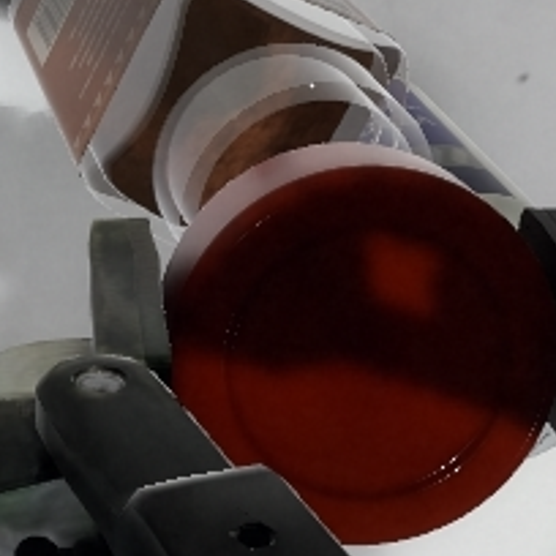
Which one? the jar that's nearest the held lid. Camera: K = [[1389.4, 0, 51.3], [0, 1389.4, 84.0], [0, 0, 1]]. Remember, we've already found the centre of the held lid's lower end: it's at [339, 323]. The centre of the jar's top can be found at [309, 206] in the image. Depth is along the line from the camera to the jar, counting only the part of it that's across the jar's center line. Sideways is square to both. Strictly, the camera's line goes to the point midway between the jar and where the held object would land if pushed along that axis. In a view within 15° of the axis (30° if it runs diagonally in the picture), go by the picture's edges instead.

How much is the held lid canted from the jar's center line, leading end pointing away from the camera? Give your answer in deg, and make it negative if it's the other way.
19

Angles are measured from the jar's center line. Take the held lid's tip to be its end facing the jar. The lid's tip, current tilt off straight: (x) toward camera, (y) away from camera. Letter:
y

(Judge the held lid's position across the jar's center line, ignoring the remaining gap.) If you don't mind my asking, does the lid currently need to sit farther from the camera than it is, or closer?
farther

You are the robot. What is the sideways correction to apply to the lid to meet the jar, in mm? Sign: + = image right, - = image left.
+5.6 mm

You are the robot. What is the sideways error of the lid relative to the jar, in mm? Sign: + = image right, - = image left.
-5.6 mm

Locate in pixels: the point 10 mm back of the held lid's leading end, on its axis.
[359, 351]

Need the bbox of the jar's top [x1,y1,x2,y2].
[180, 83, 435, 319]

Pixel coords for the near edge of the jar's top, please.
[243, 111]

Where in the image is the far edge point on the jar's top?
[370, 293]

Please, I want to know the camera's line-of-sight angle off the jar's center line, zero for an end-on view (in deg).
36°

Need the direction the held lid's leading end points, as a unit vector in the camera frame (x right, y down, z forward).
[-0.01, -0.14, 0.99]

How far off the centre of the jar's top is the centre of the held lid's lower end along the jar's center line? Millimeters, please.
32.3 mm

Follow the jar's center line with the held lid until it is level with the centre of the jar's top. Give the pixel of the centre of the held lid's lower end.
[253, 196]

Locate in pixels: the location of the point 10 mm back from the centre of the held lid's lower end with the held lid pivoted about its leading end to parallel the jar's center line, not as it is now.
[372, 372]
